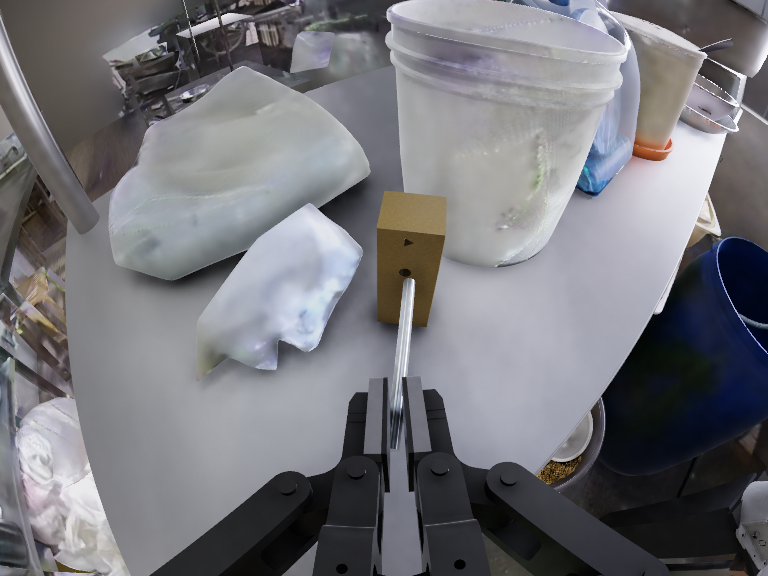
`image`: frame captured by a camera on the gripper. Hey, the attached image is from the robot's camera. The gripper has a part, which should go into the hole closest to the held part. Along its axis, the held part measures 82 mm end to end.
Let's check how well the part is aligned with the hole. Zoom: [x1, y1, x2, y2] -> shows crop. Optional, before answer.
[350, 250, 450, 350]
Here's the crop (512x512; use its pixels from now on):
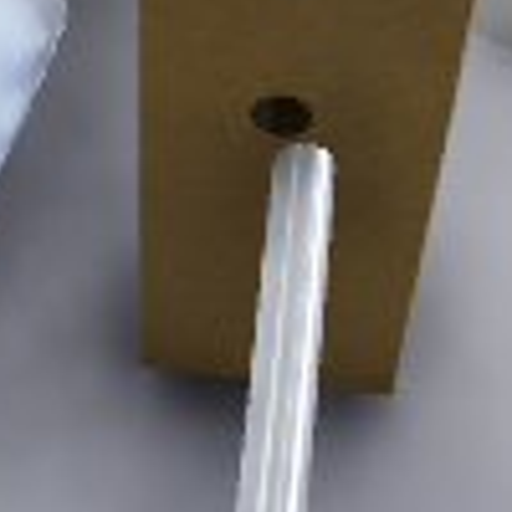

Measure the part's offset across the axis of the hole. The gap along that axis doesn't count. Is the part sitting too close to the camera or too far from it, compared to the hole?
Too close

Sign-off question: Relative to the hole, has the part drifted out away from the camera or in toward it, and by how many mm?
In toward the camera, 2.1 mm

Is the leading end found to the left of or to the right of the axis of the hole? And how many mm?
Right, 2.7 mm

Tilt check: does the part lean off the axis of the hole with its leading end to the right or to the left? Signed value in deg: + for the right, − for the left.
-0.9
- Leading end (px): (304, 162)
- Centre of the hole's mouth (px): (281, 116)
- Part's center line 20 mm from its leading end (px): (287, 337)
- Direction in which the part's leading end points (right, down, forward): [0.11, -0.79, 0.60]
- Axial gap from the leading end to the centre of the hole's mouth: 7.2 mm
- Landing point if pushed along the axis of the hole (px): (310, 105)
